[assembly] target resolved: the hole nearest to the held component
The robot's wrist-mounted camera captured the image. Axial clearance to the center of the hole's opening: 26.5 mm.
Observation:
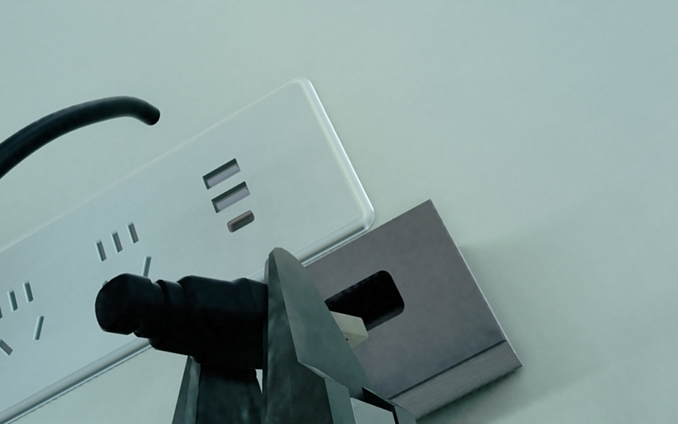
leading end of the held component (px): (343, 342)
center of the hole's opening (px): (362, 306)
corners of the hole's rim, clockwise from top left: (319, 303), (386, 267), (407, 310), (338, 346)
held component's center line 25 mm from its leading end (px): (254, 326)
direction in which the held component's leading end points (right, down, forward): [0.61, 0.24, 0.76]
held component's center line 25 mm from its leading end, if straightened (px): (297, 317)
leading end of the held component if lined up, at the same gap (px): (326, 279)
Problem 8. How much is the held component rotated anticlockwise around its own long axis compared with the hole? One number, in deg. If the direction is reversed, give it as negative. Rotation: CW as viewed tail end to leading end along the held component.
-1
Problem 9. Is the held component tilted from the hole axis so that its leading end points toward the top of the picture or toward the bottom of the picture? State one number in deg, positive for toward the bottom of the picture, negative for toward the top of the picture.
-2
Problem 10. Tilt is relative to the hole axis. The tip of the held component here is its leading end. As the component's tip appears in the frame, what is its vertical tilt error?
Tip tilted up
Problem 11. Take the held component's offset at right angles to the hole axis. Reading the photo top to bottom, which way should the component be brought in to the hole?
Toward the top
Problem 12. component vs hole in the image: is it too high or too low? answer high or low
low
